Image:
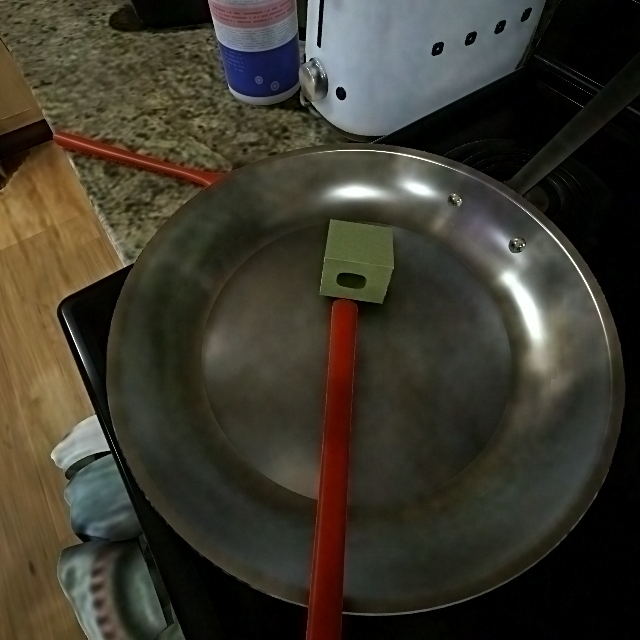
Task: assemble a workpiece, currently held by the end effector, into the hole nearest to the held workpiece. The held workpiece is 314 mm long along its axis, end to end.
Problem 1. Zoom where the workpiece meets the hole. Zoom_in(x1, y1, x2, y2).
zoom_in(280, 240, 400, 360)
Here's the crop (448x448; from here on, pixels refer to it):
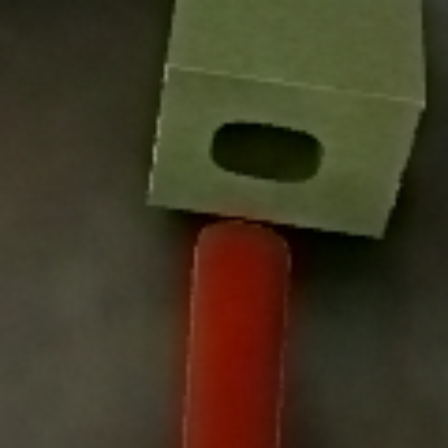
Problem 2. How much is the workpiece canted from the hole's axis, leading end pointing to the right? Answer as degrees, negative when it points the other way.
-1
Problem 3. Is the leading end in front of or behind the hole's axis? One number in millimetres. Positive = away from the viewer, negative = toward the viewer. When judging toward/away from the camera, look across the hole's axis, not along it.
0
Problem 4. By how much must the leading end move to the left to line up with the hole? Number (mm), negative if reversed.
-3
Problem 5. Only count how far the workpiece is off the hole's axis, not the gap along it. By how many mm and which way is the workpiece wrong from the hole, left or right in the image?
3 mm left
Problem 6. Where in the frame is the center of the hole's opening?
(266, 152)
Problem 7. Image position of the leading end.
(243, 229)
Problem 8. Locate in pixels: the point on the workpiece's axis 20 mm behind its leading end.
(237, 319)
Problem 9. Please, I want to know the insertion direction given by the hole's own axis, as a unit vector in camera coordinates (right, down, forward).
[0.10, -0.73, 0.68]
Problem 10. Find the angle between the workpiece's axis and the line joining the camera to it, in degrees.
48°
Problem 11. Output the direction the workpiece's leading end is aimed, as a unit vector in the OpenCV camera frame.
[0.09, -0.78, 0.62]
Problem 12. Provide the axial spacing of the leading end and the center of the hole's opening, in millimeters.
21 mm
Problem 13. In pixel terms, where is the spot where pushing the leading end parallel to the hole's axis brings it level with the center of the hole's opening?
(249, 153)
